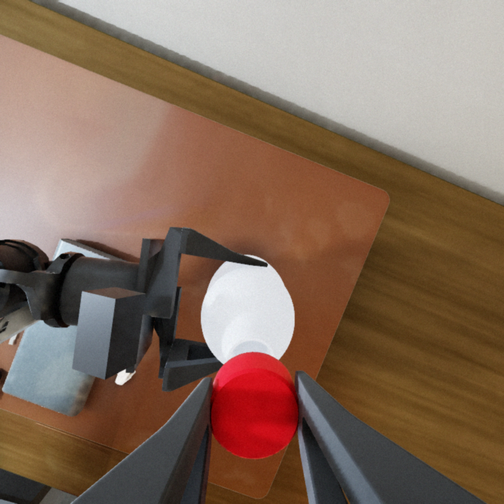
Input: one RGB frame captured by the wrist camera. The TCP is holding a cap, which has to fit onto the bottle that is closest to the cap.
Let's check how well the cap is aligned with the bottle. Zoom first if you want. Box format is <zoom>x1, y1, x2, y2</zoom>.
<zoom>180, 270, 370, 460</zoom>
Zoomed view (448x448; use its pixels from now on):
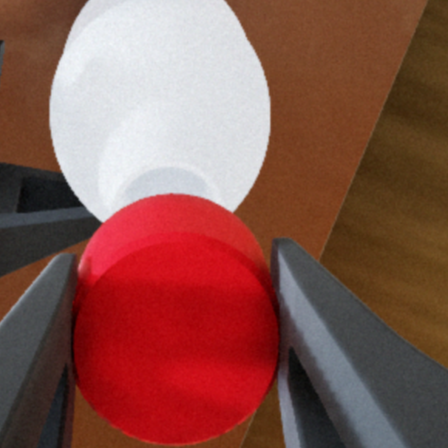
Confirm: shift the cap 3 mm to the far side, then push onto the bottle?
Yes. It's already straight, so go ahead.
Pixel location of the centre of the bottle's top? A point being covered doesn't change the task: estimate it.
(168, 218)
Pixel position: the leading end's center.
(172, 287)
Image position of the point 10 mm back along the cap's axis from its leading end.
(175, 322)
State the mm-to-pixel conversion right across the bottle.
4.7
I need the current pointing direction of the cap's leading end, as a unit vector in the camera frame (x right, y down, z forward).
[-0.03, -0.03, 1.00]
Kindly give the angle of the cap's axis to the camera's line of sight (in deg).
27.1
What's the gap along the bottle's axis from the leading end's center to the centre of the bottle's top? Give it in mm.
35 mm
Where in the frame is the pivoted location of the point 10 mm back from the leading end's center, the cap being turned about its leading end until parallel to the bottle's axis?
(175, 322)
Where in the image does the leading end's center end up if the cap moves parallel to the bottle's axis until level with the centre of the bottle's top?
(166, 203)
